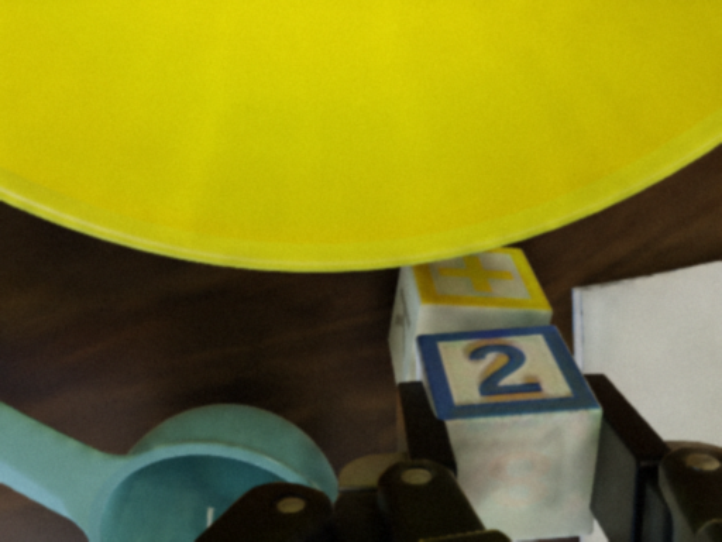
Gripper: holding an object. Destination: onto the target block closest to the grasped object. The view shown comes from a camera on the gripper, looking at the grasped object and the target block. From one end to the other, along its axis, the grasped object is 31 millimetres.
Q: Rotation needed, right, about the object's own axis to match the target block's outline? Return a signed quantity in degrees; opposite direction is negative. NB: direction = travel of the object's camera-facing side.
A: 10
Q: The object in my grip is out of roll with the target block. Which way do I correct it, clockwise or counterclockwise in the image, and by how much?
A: Clockwise, by 10°.
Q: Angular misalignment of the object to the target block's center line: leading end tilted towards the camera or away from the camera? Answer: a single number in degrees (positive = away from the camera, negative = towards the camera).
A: 5
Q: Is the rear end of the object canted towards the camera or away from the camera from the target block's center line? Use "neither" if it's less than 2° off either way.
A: towards
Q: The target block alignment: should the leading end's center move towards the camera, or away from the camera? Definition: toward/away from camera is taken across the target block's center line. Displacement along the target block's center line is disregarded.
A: towards
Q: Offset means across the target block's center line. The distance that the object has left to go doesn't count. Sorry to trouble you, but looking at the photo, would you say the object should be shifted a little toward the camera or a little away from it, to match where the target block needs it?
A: toward
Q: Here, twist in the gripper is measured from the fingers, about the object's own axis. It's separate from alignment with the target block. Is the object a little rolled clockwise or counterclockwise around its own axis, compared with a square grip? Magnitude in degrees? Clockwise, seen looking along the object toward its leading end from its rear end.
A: counterclockwise, 3°
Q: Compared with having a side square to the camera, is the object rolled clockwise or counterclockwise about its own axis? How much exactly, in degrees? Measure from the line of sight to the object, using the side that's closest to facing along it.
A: clockwise, 15°
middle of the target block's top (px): (475, 362)
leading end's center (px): (485, 387)
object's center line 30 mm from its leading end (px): (516, 480)
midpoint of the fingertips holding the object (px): (497, 421)
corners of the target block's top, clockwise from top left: (419, 302), (555, 310), (525, 416), (399, 412)
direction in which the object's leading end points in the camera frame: [-0.05, -0.44, 0.90]
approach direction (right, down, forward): [-0.08, -0.51, 0.85]
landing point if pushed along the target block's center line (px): (479, 369)
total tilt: 5°
